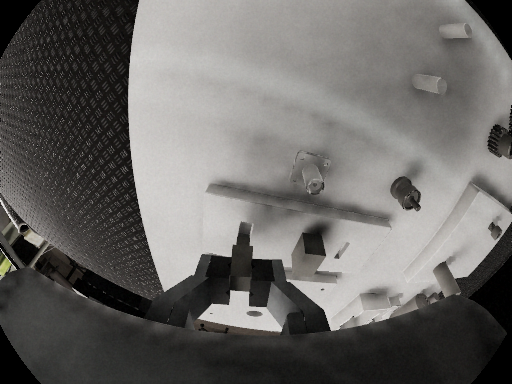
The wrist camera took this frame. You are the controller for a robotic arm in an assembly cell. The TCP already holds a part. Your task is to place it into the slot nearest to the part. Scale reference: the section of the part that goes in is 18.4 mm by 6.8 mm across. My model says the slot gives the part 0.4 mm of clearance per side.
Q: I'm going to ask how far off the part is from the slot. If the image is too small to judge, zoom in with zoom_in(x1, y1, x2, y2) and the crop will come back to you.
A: zoom_in(190, 190, 330, 330)
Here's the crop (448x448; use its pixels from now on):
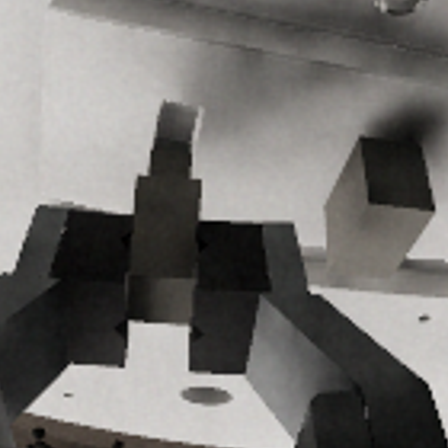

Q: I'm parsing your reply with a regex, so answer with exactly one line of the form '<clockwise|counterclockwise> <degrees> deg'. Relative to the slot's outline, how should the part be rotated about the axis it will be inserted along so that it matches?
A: clockwise 6 deg

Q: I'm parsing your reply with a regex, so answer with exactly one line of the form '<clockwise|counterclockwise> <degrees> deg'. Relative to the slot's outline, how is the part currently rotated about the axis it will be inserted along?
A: counterclockwise 6 deg

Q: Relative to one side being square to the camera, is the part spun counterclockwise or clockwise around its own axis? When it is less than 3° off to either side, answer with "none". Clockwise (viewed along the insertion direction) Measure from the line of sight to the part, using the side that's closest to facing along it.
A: none

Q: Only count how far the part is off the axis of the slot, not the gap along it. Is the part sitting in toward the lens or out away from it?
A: out

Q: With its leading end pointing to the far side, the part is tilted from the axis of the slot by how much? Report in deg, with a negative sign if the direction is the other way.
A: 14

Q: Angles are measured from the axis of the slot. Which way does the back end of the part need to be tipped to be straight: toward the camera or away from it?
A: The back end needs to be tipped away from the camera.

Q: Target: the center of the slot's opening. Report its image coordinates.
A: (174, 142)

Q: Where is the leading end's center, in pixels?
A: (168, 195)

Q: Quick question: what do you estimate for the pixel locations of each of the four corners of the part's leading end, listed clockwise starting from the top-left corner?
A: (150, 149), (192, 152), (184, 237), (146, 234)

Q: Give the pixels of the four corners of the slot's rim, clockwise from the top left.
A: (161, 100), (204, 108), (186, 180), (147, 172)

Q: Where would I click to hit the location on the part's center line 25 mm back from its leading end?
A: (160, 298)

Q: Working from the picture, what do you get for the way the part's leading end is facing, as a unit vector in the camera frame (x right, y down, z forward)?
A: [-0.01, -0.33, 0.94]

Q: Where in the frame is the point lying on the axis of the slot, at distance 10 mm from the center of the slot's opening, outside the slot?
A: (167, 183)

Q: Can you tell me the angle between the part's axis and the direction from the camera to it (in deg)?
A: 36°

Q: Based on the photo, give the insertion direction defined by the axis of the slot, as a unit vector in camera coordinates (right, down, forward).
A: [0.08, -0.54, 0.84]

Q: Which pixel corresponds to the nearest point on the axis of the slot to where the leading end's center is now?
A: (166, 189)

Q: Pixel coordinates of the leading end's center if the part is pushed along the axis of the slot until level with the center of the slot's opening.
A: (176, 149)
